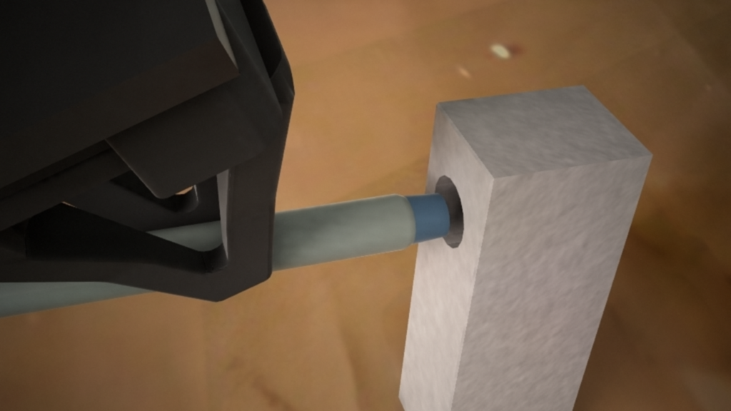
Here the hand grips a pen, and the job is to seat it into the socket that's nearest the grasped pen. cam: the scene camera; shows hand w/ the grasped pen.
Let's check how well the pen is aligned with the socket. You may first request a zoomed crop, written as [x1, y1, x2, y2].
[260, 80, 530, 350]
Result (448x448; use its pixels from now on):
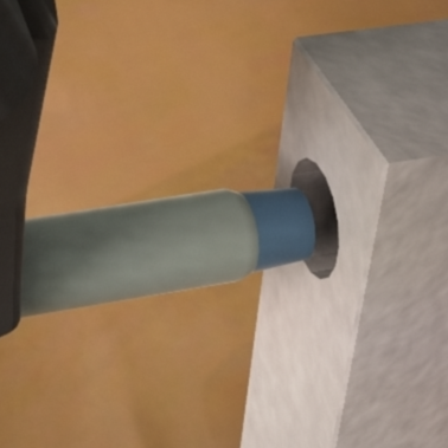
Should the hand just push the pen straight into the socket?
Yes. It's lined up and straight, so slide it straight in.
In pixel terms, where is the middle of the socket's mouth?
(313, 218)
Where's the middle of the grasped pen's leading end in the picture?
(299, 224)
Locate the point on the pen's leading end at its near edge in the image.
(314, 221)
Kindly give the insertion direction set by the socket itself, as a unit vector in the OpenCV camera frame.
[0.95, -0.14, 0.28]
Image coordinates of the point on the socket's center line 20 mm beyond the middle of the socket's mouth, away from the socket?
(184, 239)
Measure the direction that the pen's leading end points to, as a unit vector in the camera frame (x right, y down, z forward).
[0.94, -0.14, 0.32]
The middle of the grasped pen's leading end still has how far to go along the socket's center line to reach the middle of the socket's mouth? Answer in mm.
2.4 mm
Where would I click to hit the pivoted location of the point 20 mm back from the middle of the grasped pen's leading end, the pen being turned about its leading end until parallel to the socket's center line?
(169, 244)
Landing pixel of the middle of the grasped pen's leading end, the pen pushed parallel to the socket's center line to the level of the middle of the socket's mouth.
(314, 221)
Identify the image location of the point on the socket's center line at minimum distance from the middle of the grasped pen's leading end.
(298, 221)
